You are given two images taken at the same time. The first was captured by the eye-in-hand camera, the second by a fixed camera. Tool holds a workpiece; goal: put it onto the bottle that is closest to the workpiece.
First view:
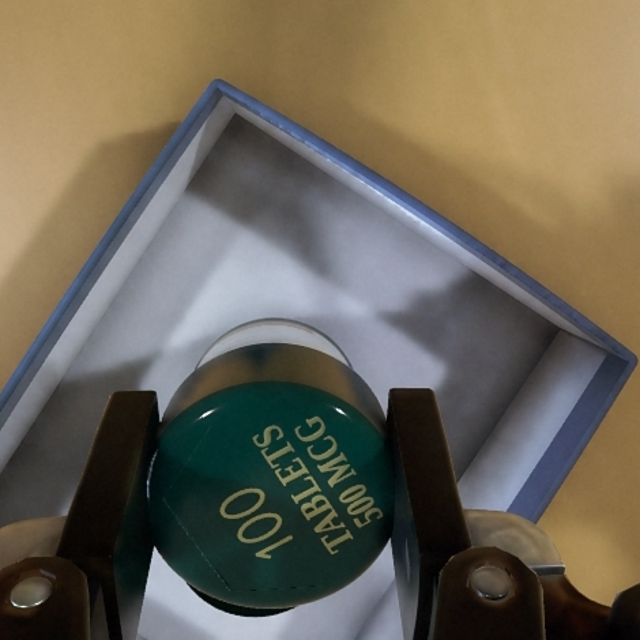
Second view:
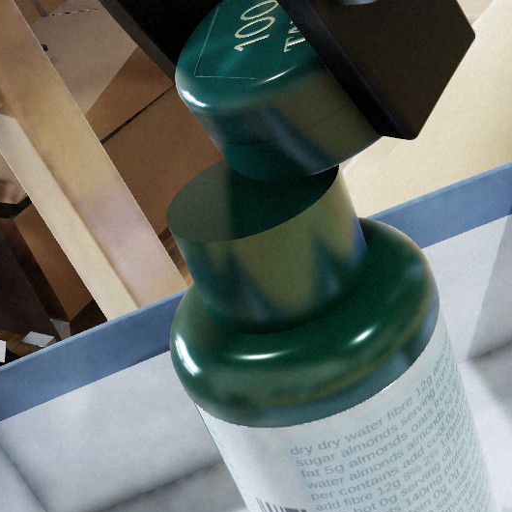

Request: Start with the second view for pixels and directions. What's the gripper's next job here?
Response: Tilt the workpiece's rear end 11 degrees right and 8 degrees farther from the camera, pivoting on its leading end. Shift the workpiece 16.8 mm left and 8.2 mm closer to the camera. Then slide it straight on.
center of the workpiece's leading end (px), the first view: (274, 446)
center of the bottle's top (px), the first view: (256, 534)
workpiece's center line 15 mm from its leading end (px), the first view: (271, 495)
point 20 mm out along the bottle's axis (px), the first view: (249, 585)
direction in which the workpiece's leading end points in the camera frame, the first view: [-0.05, -0.28, 0.96]
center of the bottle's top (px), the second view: (251, 188)
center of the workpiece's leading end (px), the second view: (324, 100)
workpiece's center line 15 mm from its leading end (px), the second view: (284, 31)
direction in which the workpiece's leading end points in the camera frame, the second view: [0.44, 0.63, 0.64]
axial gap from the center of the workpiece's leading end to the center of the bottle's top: 6.9 mm
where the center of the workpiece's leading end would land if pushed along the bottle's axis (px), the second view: (335, 135)
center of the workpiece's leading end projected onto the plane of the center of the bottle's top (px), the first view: (276, 434)
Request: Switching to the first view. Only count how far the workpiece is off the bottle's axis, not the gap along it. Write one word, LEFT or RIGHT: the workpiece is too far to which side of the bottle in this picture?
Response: RIGHT
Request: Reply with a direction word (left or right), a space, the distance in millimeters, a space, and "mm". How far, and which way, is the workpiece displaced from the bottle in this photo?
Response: right 1.3 mm
